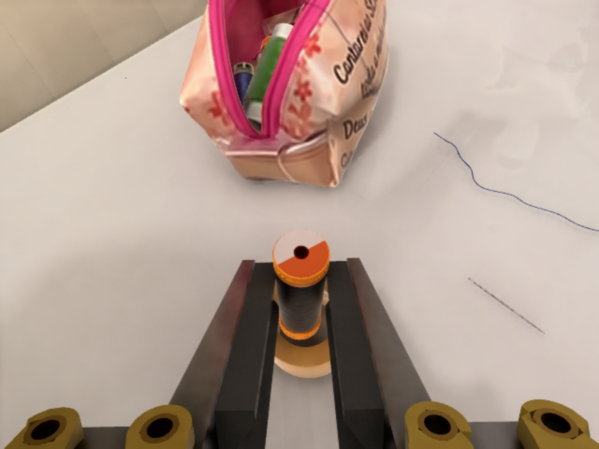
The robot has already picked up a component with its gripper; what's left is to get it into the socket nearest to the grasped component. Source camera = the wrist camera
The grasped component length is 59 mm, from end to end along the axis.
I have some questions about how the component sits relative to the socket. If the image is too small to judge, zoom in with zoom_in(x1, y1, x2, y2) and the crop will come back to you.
zoom_in(250, 250, 400, 400)
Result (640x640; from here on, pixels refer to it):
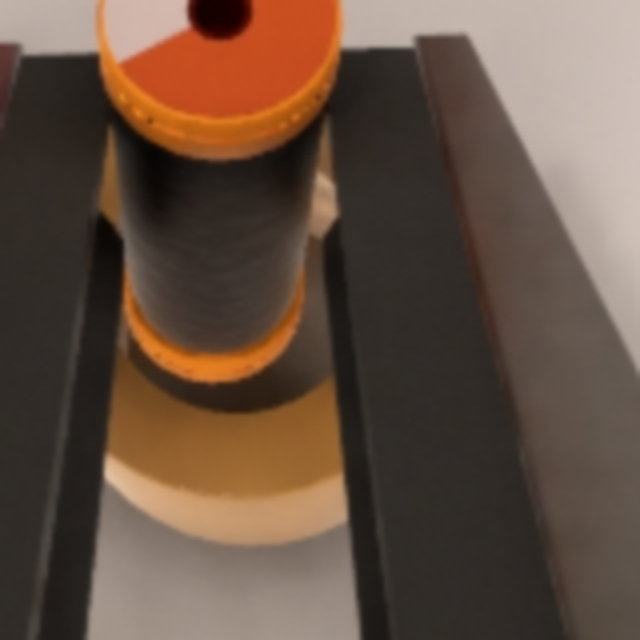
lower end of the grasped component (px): (213, 296)
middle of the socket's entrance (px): (235, 273)
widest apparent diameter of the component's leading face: 176 px
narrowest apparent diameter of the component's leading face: 169 px
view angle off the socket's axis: 20 degrees
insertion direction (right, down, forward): [0.09, 0.53, 0.84]
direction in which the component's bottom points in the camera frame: [-0.01, 0.55, 0.84]
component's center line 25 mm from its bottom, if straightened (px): (188, 202)
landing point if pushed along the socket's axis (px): (215, 305)
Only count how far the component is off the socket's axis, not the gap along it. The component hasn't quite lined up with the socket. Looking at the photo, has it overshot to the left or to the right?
It has overshot to the left.
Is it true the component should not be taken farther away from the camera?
No
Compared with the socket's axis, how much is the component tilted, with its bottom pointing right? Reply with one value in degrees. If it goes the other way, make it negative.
-5
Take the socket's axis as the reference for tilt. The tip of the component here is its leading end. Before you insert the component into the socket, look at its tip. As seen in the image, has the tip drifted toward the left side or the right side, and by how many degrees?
The left side, 5 degrees
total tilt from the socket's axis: 5 degrees
